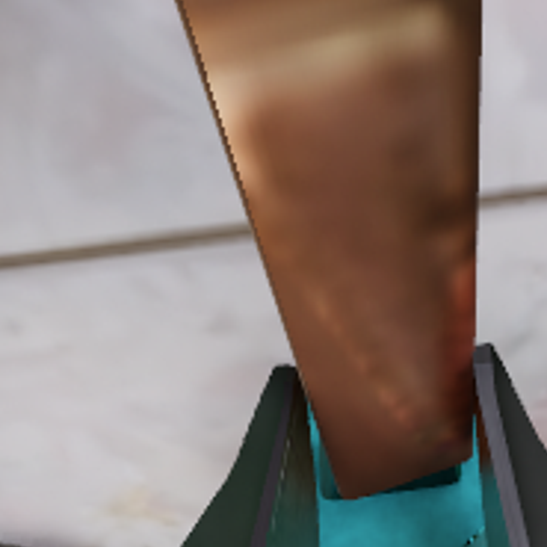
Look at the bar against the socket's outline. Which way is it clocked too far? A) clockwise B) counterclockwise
B
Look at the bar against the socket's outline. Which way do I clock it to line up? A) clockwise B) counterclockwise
A
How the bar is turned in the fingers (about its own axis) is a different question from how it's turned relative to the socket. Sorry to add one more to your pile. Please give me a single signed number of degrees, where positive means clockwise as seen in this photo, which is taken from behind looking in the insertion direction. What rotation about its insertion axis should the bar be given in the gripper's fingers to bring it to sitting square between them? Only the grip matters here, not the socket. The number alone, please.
15
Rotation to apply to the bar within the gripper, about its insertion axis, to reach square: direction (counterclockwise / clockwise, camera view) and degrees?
clockwise, 15°
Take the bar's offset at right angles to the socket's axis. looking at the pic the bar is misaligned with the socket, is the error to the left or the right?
to the right
